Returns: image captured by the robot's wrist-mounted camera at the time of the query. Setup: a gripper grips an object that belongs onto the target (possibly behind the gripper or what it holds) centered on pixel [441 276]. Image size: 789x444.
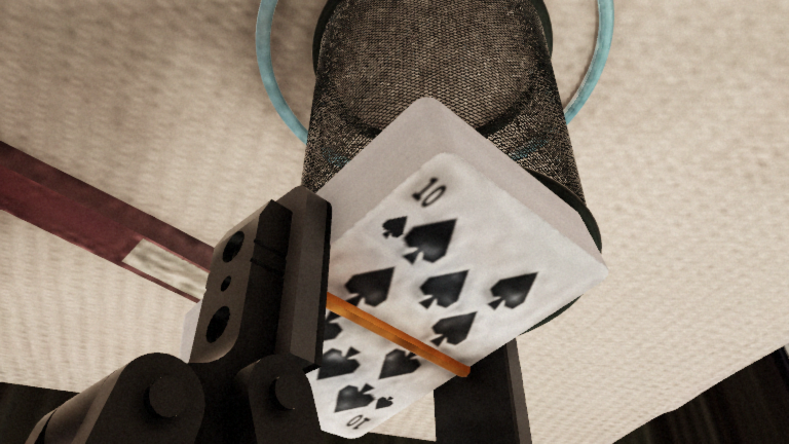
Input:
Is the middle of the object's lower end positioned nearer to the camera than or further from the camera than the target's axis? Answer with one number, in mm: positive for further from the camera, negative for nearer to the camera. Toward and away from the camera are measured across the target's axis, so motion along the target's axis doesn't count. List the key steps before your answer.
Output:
Leading end at [378, 268], target at [441, 276]
Gap along the axis ≈ 9.3 mm
Pushed straight on, it lands at [378, 238]
Its miss has a component of 39.8 px nearer to the camera
Scale that way ≈ 2.3 px/mm
Offset = 39.8 / 2.3 = 17.3 mm
Answer: -17.3
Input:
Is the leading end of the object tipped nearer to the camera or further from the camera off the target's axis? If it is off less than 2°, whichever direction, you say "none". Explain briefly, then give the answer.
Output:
Leading end at [378, 268]
20 mm back along its center line: [389, 336]
If it were straight, that would be at [377, 342]
The difference has a component of 4.7 px nearer to the camera
At about 2.3 px/mm, that's 4.7 / 2.3 = 2.0 mm
Its rear end leans asin(2.0 / 20) = 6° that way, so its leading end points further from the camera
Answer: further
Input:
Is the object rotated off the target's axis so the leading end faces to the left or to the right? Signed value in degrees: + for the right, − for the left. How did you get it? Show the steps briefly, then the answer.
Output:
Leading end at [378, 268]
20 mm back along its center line: [389, 336]
If it were straight, that would be at [377, 342]
The difference has a component of 12.6 px to the right
At about 4.58 px/mm, that's 12.6 / 4.58 = 2.8 mm
Its rear end leans asin(2.8 / 20) = 8° that way, so its leading end points to the left
Answer: -8
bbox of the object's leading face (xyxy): [175, 80, 586, 386]
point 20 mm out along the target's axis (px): [446, 341]
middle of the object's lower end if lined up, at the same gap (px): [443, 305]
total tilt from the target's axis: 10°
